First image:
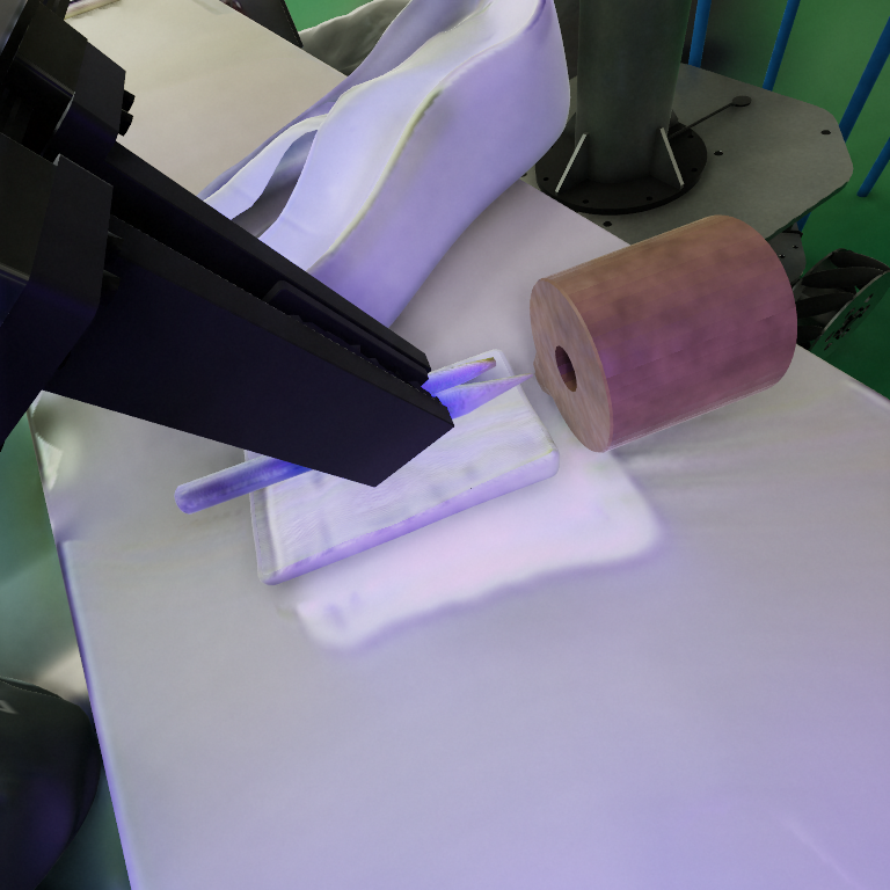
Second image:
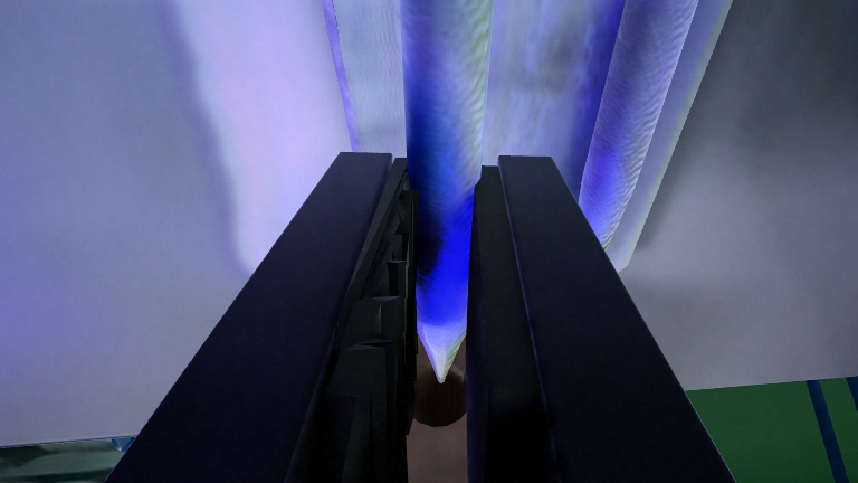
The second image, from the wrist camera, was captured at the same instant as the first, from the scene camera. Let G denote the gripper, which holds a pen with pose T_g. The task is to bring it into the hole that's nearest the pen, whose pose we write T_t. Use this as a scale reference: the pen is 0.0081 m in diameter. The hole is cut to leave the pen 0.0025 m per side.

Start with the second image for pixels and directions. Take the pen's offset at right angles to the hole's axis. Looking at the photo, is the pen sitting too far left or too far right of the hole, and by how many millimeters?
Too far right, 0.8 mm
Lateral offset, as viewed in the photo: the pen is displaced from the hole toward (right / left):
Right
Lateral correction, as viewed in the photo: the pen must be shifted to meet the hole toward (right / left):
Left
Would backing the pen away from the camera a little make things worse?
No
